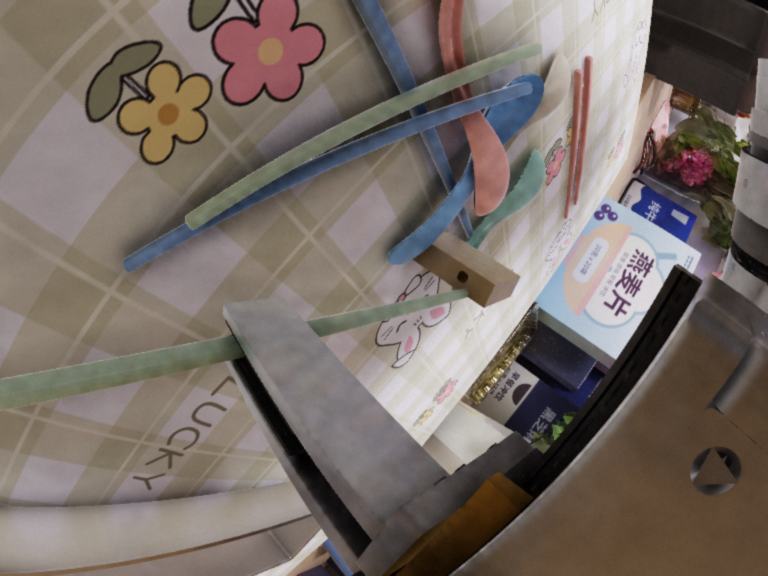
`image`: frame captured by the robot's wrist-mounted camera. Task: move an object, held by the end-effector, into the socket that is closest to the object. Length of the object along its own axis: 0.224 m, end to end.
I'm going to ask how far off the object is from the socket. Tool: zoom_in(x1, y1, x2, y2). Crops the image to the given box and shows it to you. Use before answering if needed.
zoom_in(410, 240, 510, 340)
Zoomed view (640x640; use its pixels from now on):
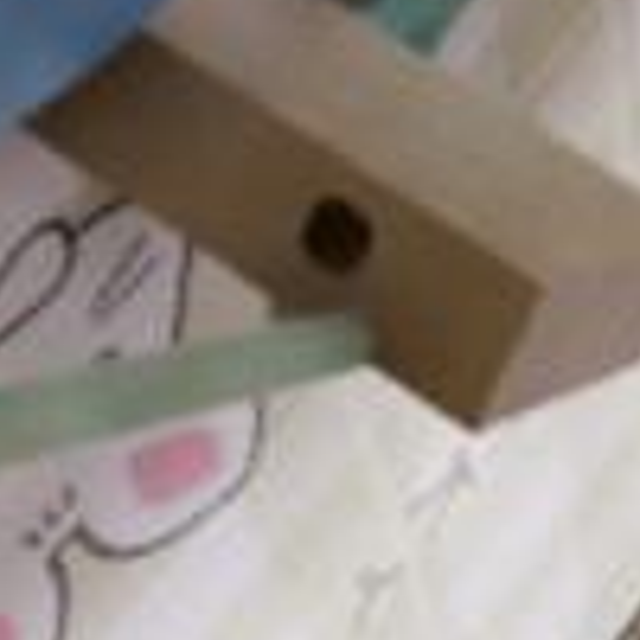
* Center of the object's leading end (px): (352, 340)
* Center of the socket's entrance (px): (336, 236)
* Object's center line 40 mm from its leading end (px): (63, 410)
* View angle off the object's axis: 34 degrees
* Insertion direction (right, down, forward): [0.65, -0.14, 0.75]
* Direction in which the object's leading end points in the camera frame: [0.70, -0.12, 0.71]
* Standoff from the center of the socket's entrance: 2.3 mm
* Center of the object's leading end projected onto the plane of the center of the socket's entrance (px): (365, 336)
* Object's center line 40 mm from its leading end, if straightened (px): (91, 422)
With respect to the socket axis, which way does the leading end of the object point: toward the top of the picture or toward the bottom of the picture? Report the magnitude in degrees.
Down, 2 degrees
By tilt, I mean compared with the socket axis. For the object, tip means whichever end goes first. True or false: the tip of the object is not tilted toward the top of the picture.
True
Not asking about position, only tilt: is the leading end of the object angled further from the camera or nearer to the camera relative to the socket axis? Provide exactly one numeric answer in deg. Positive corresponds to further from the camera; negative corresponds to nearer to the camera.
-3
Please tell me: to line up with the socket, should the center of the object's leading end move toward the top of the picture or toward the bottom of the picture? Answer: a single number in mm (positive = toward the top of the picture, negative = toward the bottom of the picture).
9.1
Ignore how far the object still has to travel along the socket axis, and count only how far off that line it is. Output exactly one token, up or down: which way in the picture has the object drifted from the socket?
down
